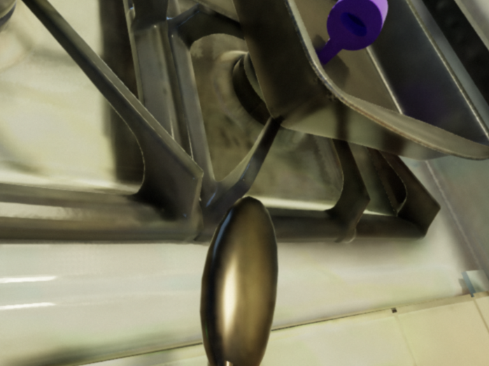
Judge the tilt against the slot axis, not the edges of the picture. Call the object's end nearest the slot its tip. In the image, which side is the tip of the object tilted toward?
Left
